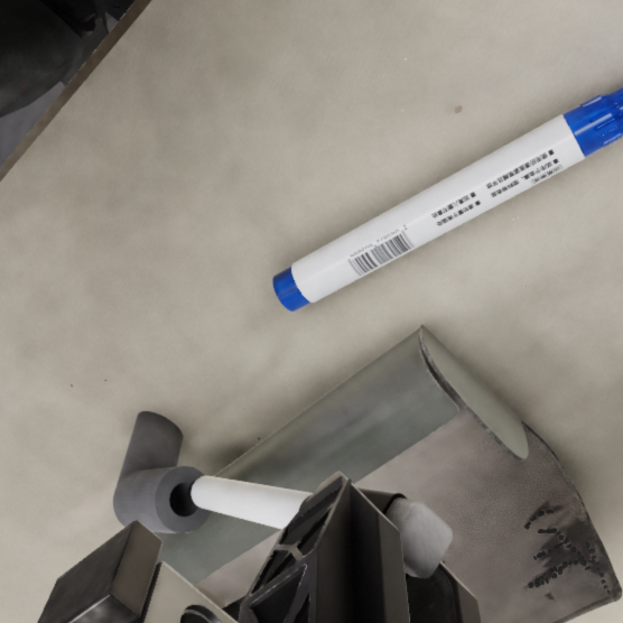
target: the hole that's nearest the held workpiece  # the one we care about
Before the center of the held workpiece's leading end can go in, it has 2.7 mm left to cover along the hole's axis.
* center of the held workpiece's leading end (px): [199, 490]
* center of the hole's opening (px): [184, 499]
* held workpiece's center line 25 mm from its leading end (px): [232, 497]
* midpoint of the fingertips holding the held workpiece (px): [358, 504]
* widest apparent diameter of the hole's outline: 35 px
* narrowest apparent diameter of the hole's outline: 30 px
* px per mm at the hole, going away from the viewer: 3.1
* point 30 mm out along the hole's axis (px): [235, 498]
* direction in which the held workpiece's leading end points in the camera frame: [-0.48, 0.12, 0.87]
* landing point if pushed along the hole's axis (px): [195, 490]

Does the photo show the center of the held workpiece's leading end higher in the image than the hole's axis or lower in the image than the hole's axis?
higher

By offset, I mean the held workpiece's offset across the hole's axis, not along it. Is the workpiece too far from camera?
Yes

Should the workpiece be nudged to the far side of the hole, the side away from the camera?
No

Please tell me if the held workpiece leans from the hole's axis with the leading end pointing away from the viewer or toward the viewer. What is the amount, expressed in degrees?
6 degrees away

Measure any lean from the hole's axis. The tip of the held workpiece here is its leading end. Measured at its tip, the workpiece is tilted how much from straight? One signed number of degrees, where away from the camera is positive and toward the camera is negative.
+6°

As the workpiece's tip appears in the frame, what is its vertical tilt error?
Tip tilted up

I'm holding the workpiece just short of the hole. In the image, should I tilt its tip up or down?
Down
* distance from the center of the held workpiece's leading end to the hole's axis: 4.1 mm
